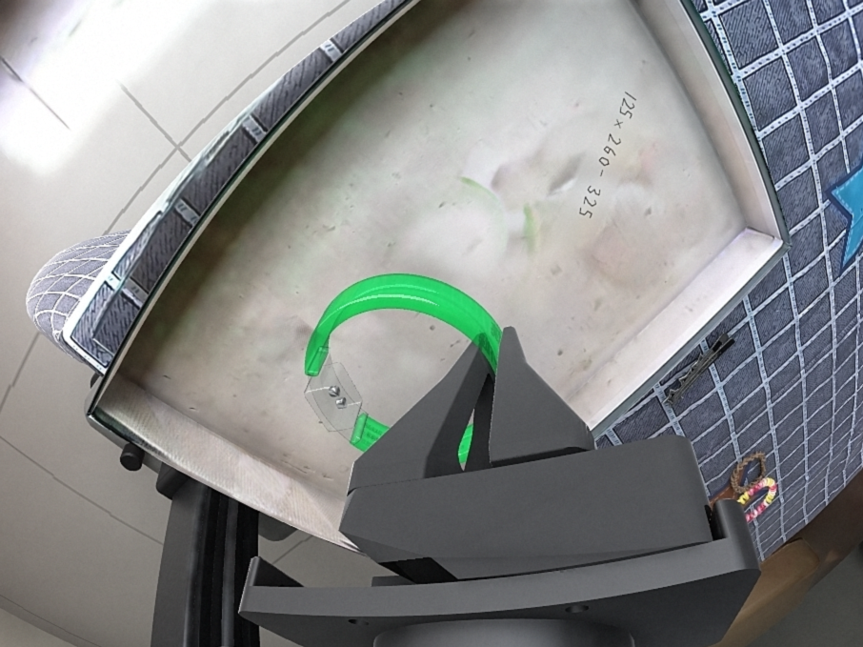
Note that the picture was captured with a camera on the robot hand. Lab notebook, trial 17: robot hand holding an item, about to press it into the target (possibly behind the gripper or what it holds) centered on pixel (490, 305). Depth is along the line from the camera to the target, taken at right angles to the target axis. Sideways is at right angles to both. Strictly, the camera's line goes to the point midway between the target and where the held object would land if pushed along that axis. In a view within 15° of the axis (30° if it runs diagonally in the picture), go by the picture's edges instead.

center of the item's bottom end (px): (413, 368)
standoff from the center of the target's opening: 17.5 mm
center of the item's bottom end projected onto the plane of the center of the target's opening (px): (405, 344)
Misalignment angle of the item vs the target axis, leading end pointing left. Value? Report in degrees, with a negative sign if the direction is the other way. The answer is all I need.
-19.9
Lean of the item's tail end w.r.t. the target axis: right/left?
left
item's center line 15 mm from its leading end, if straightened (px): (421, 391)
